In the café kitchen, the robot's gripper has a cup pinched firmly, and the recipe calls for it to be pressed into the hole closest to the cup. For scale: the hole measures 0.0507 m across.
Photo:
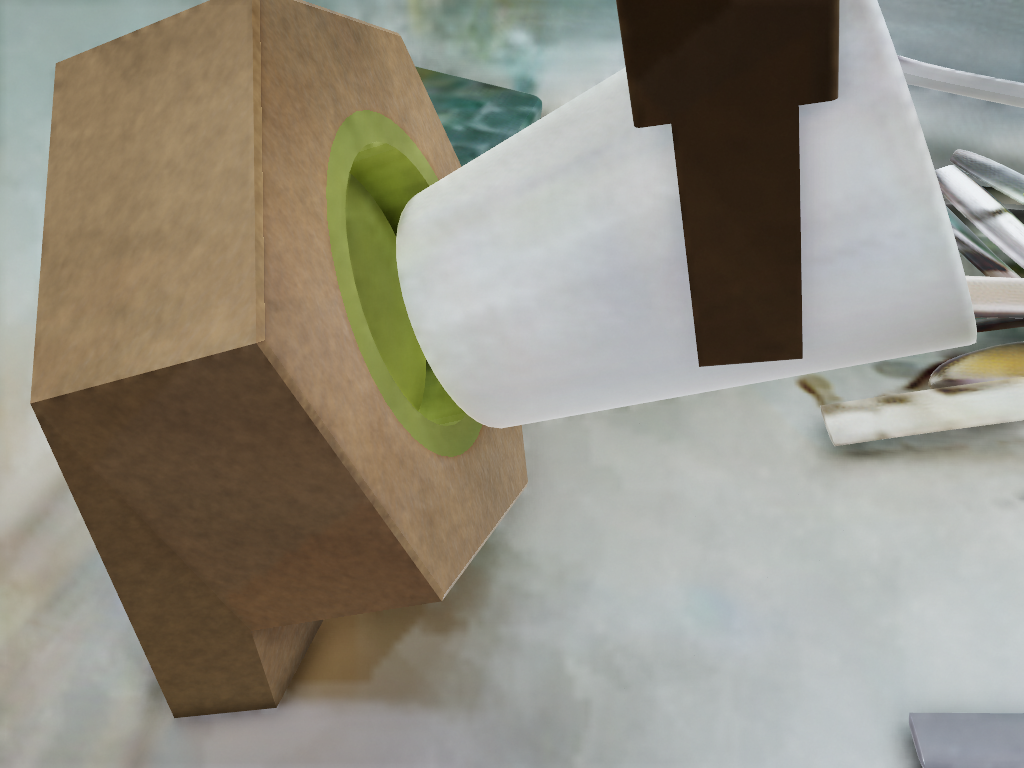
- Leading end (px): [465, 310]
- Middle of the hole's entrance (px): [420, 284]
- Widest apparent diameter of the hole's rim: 293 px
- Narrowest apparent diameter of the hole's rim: 109 px
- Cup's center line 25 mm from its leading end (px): [593, 263]
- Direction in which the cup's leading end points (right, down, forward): [-0.87, 0.29, 0.39]
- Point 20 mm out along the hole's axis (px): [526, 255]
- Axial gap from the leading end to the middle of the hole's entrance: 5.7 mm
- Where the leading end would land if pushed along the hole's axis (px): [436, 318]
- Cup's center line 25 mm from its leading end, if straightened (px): [600, 276]
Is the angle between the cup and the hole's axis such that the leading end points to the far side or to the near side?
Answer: Far side
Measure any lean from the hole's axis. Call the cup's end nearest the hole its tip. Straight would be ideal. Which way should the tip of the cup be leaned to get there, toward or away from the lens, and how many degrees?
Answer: Toward the lens, 4.8°
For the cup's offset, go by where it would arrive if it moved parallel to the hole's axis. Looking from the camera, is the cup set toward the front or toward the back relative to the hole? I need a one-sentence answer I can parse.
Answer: It is set toward the back.
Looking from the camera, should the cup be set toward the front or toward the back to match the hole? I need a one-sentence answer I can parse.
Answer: It should be set toward the front.
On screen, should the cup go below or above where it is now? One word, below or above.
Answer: above
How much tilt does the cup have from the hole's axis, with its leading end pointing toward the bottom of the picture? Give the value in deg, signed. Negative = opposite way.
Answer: 5.5
